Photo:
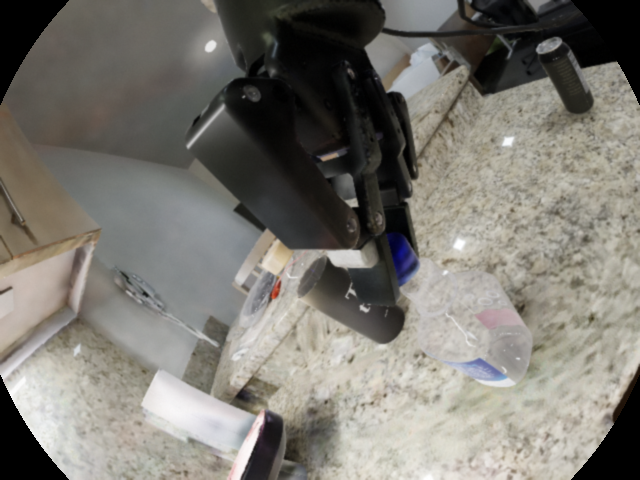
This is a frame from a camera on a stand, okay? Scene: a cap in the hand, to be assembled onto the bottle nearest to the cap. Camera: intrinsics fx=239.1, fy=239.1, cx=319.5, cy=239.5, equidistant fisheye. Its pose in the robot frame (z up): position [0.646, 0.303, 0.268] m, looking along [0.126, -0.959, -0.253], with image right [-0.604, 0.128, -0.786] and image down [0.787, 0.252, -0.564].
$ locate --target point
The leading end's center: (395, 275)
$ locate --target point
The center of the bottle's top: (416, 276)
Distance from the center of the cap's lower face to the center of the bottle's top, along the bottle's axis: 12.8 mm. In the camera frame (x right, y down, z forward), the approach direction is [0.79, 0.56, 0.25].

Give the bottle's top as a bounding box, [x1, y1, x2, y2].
[399, 257, 434, 296]

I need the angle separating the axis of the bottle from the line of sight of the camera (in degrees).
51.7 degrees

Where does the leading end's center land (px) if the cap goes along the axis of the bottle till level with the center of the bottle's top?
(409, 286)

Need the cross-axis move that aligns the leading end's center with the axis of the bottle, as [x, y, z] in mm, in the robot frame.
[-6.8, -1.6, 0.0]

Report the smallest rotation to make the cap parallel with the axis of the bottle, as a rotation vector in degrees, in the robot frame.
[-11, 19, 0]

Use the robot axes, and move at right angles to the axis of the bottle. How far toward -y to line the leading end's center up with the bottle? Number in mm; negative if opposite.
1.6

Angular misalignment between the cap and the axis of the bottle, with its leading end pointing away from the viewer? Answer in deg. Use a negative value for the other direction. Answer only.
-10.7

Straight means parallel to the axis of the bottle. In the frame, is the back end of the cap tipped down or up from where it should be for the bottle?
up

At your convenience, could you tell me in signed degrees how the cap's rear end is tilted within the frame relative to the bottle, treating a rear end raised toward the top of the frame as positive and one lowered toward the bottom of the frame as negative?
+19.4°
